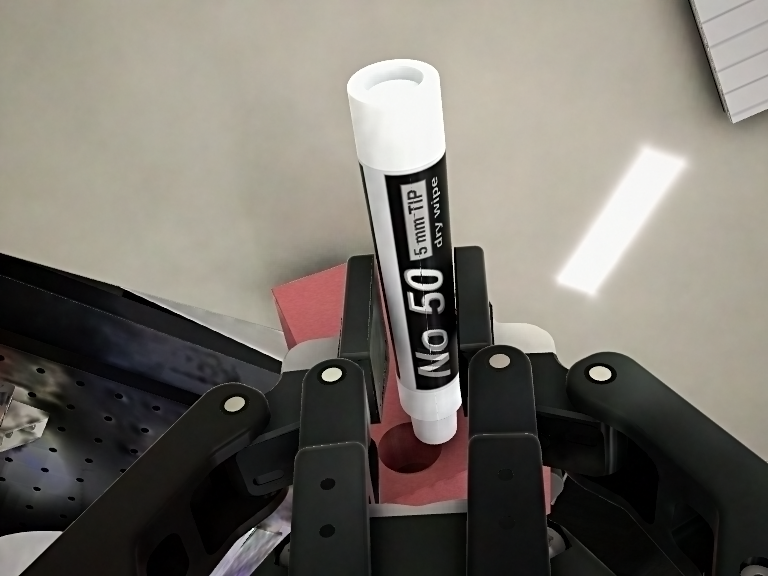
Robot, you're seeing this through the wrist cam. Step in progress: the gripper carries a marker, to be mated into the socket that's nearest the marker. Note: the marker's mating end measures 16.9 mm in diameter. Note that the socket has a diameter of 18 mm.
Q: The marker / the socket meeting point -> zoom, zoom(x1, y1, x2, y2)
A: zoom(290, 260, 590, 560)
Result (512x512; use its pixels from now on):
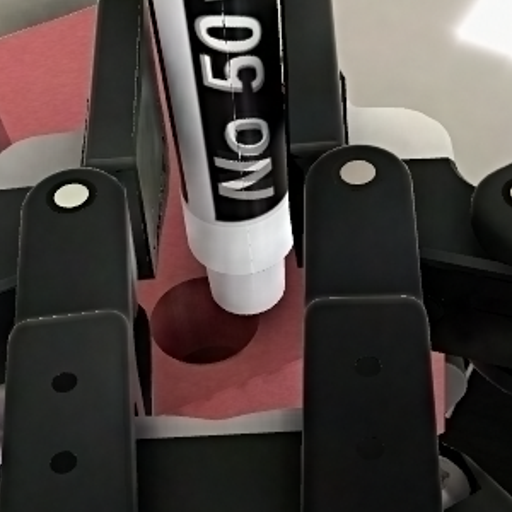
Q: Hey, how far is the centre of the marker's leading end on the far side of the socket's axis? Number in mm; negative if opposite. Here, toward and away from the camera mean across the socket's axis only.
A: 1.2
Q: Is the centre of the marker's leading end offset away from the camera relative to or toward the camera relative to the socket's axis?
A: away
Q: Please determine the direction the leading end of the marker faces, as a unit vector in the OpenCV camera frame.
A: [0.12, 0.76, 0.64]
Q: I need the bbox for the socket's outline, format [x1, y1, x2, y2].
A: [150, 276, 259, 364]
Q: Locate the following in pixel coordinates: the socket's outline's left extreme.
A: [150, 327]
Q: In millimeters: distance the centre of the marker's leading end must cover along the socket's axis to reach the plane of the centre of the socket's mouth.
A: 5.3 mm
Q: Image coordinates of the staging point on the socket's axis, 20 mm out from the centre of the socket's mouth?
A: [190, 237]
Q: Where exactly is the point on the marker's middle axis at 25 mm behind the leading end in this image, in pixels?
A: [234, 177]
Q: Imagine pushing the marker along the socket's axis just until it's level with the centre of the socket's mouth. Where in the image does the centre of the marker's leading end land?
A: [250, 306]
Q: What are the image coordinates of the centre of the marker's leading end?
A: [247, 285]
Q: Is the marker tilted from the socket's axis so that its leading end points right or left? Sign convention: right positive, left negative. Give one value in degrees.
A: -0.7
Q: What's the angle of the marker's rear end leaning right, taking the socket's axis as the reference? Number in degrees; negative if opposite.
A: 0.7
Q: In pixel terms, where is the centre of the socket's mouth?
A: [204, 319]
